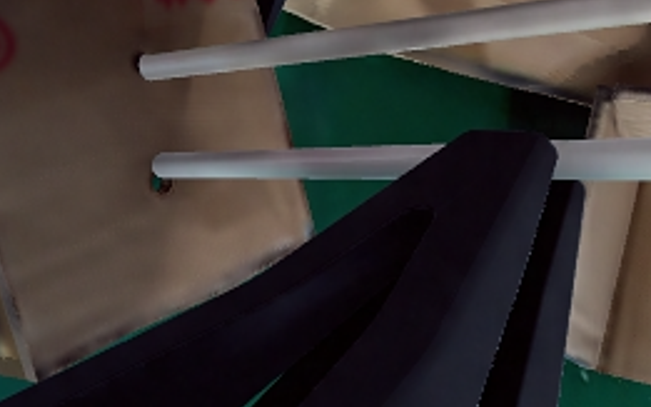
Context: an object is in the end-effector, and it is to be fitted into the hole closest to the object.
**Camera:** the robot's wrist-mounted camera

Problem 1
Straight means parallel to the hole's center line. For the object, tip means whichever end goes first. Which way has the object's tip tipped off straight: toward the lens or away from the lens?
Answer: Away from the lens, by 7°.
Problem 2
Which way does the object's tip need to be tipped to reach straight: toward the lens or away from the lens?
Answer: Toward the lens, by 7°.
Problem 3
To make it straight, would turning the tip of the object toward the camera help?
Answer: Yes
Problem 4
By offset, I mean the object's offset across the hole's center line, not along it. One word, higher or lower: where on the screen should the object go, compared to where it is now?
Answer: lower
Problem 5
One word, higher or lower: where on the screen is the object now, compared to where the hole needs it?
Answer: higher
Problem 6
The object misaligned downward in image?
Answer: No
